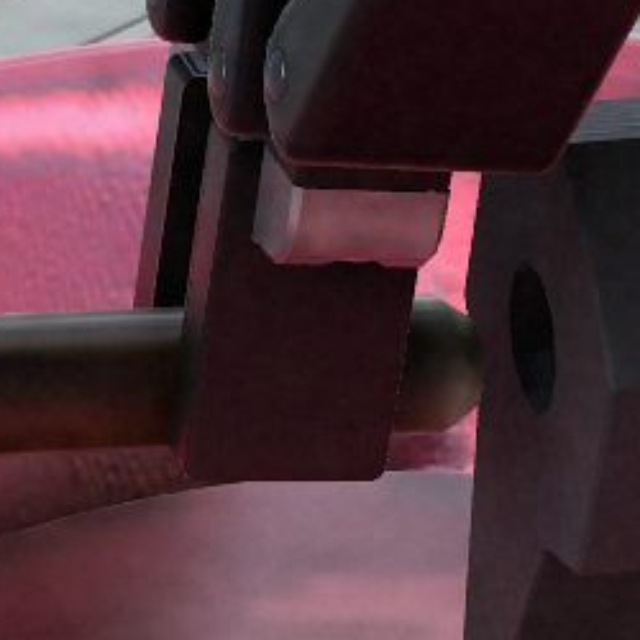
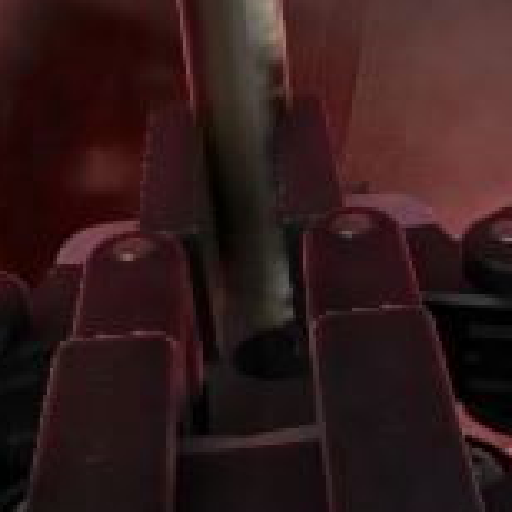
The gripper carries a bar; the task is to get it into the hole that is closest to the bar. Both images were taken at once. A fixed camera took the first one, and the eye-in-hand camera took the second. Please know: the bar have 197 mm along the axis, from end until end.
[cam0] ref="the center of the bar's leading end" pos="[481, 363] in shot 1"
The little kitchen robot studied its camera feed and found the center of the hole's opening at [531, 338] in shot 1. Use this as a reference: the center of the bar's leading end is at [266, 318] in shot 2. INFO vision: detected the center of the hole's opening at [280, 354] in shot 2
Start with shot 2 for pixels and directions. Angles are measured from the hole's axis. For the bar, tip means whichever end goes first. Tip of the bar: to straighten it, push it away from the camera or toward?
Toward
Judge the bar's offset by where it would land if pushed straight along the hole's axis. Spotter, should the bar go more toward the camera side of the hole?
Yes
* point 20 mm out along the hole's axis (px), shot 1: [356, 355]
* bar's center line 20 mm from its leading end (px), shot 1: [305, 371]
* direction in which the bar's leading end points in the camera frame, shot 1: [0.94, -0.05, 0.34]
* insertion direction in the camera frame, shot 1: [0.95, -0.10, 0.29]
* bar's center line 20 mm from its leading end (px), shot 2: [253, 210]
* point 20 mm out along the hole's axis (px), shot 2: [271, 245]
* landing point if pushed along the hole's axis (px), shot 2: [269, 351]
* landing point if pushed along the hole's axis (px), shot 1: [536, 358]
